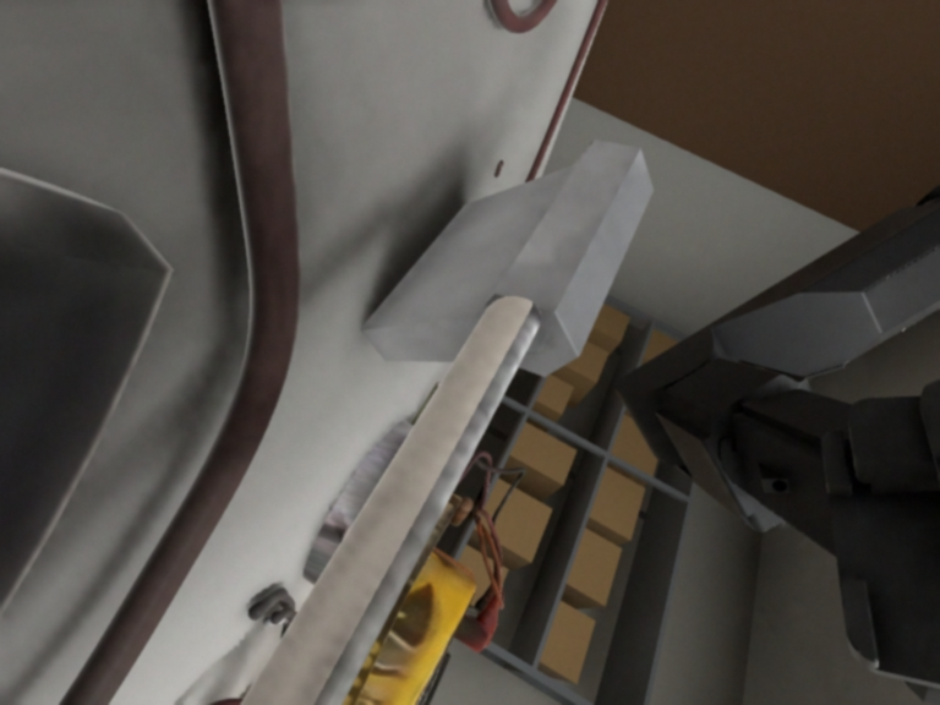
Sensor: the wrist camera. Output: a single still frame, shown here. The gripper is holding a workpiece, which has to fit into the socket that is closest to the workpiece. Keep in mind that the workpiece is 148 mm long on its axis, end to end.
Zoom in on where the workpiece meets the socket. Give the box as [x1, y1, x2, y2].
[290, 170, 680, 560]
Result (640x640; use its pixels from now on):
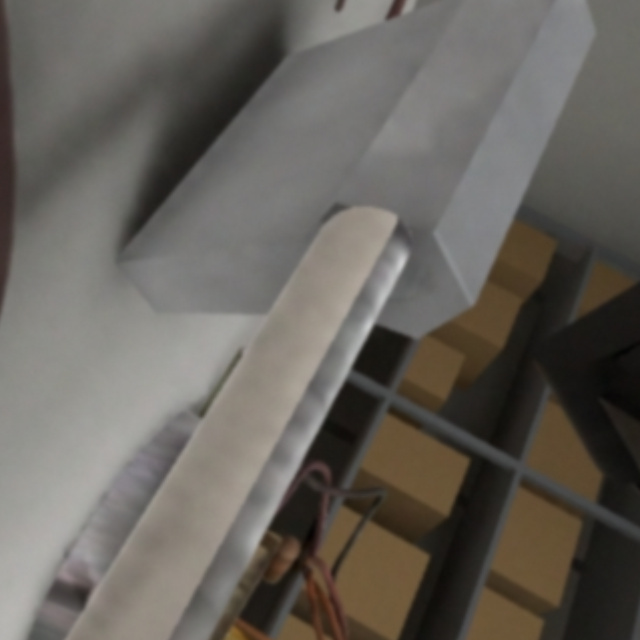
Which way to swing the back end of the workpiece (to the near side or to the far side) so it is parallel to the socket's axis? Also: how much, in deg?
Far side, 0.6 degrees
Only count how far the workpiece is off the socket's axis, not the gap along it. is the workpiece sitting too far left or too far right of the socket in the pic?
too far left
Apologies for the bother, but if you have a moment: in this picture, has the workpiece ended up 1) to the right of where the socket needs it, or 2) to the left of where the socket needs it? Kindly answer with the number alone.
2
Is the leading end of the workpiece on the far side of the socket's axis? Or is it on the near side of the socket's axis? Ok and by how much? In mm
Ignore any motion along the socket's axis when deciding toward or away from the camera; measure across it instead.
Near side, 7.3 mm
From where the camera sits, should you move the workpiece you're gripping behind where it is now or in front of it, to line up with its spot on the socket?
Behind
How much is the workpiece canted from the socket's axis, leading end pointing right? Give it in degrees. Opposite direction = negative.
-0.7
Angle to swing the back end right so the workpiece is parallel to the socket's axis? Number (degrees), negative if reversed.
-0.7
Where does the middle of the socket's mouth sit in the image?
[379, 275]
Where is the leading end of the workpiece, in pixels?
[370, 223]
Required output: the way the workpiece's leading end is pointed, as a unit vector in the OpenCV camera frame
[0.44, -0.72, 0.54]
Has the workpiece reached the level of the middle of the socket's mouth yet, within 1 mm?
Yes
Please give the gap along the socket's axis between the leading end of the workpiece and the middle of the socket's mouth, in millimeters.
0.7 mm
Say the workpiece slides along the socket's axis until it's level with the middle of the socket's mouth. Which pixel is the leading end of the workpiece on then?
[373, 218]
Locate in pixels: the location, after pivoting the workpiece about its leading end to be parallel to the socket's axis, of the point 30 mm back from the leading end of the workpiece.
[210, 489]
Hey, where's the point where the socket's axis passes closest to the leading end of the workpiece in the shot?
[376, 280]
